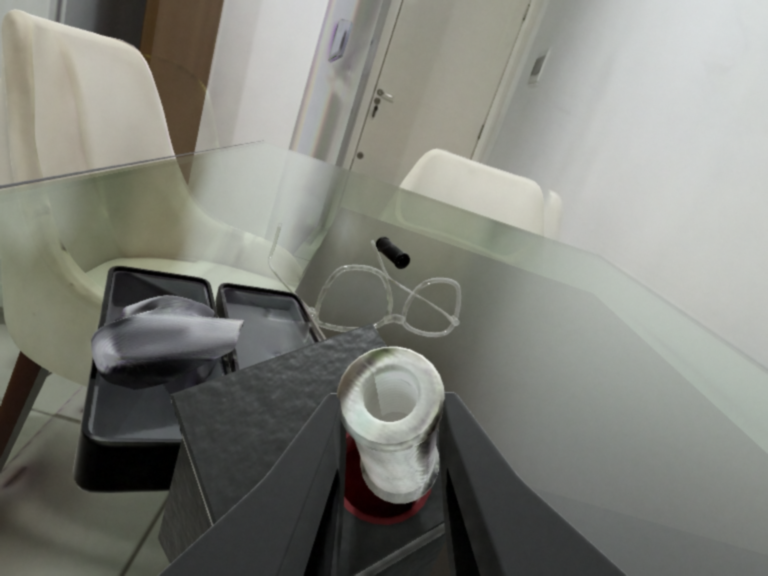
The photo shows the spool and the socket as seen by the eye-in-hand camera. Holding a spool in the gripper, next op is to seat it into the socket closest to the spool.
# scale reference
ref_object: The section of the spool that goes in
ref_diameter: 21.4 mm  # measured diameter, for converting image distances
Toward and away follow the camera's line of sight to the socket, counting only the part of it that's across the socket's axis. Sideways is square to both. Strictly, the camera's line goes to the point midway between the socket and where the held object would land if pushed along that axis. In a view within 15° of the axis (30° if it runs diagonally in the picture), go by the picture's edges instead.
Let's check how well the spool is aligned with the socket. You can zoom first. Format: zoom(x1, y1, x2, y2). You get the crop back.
zoom(330, 336, 570, 576)
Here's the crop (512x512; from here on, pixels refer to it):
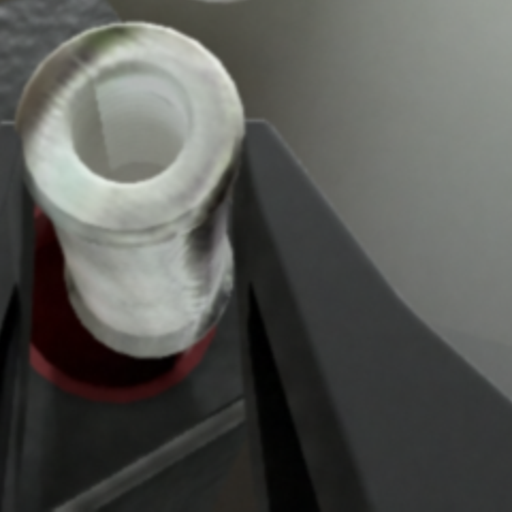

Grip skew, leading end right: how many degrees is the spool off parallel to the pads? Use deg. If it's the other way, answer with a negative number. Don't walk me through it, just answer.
3

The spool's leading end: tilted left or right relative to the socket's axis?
right

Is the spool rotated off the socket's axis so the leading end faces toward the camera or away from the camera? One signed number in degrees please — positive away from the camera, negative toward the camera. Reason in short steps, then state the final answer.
Leading end at (149, 270)
30 mm back along its center line: (135, 194)
If it were straight, that would be at (205, 171)
The difference has a component of 50.7 px toward the camera
At about 8.37 px/mm, that's 50.7 / 8.37 = 6.1 mm
Its back end leans asin(6.1 / 30) = 12° that way, so its leading end points away from the camera
So: 12
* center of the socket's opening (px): (110, 282)
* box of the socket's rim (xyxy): [11, 187, 208, 388]
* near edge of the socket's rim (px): (61, 372)
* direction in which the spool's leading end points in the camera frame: [0.08, 0.55, 0.83]
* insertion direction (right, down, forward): [-0.18, 0.62, 0.76]
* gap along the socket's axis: 9.2 mm
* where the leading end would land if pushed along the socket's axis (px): (135, 295)
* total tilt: 16 deg
